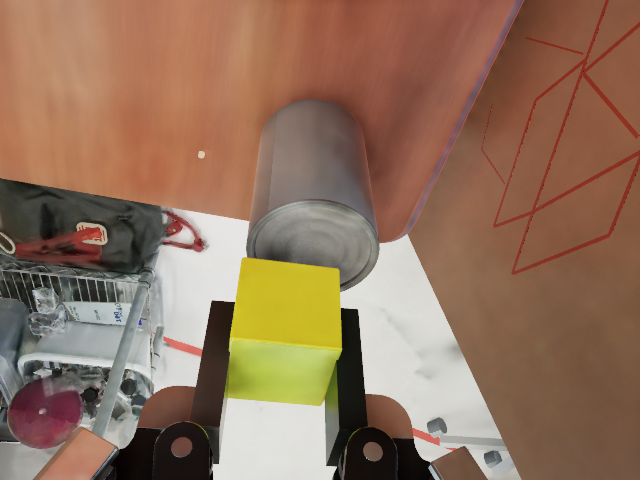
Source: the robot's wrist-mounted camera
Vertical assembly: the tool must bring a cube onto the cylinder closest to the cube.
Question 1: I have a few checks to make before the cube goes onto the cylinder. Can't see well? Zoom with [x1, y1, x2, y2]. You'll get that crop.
[140, 100, 460, 420]
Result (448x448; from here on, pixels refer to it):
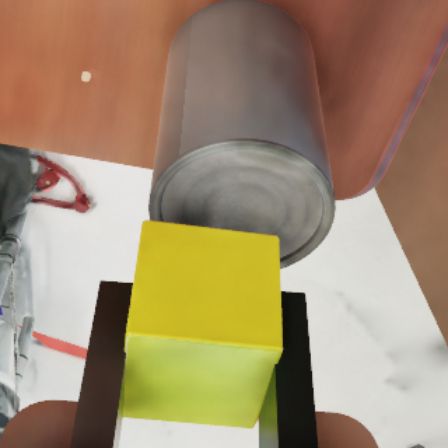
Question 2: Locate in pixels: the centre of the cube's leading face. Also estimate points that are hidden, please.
(202, 271)
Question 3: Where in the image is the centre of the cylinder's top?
(242, 212)
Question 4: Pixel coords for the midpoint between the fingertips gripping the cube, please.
(199, 313)
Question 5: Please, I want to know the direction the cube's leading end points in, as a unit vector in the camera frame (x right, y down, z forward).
[0.00, -0.70, 0.71]
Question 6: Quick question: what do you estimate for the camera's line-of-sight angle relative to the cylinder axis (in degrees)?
44 deg
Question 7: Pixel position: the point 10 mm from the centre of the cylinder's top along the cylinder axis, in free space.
(242, 243)
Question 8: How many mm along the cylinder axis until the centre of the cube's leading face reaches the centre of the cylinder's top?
13.6 mm
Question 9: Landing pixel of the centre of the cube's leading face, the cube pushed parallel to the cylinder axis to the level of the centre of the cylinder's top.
(204, 228)
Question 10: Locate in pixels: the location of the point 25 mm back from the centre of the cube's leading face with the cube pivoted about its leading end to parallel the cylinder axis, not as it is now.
(198, 367)
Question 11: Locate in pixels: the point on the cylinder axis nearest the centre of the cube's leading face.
(242, 255)
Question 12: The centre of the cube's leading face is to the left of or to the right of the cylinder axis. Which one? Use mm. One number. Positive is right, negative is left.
-8.7
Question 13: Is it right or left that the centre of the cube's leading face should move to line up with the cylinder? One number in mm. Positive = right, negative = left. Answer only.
8.7
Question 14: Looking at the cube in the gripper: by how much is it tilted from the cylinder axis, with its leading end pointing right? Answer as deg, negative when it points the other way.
1
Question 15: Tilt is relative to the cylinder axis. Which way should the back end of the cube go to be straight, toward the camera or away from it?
Toward the camera, by 2°.
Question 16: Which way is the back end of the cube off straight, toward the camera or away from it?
Away from the camera, by 2°.
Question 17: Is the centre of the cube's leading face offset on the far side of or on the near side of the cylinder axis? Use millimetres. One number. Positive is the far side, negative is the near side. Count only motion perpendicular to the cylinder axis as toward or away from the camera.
5.5
